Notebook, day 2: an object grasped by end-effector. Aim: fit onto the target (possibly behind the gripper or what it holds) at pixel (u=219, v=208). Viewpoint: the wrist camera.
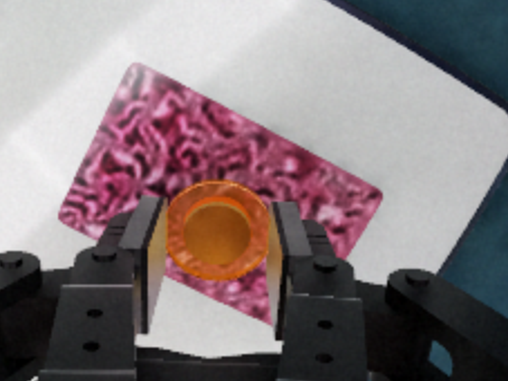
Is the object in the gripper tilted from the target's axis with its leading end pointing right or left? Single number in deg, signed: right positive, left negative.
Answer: 0
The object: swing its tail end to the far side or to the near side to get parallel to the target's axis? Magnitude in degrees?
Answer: 5° to the near side
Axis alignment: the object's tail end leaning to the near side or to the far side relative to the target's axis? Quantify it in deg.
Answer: 5° to the far side
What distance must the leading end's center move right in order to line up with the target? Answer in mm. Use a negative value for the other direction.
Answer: 0.4
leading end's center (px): (217, 227)
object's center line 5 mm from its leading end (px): (217, 235)
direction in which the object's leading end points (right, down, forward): [0.04, -0.28, 0.96]
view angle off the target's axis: 19°
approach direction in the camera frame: [0.03, -0.20, 0.98]
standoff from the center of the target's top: 17.2 mm
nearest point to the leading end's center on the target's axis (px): (218, 228)
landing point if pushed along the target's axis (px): (218, 207)
